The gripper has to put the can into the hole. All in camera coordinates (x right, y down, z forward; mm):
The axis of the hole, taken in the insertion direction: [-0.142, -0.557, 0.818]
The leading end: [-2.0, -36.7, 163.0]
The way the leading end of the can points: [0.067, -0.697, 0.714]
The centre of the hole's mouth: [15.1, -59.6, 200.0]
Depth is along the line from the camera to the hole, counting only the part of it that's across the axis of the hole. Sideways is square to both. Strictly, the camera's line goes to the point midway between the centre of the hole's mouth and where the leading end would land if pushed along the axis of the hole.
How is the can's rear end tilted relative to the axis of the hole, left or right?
Left
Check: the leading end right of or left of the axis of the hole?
Left
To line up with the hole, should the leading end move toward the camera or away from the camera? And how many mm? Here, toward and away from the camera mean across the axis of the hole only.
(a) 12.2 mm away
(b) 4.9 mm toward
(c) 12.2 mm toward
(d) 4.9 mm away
a
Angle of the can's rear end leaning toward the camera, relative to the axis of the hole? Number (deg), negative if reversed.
-3.7
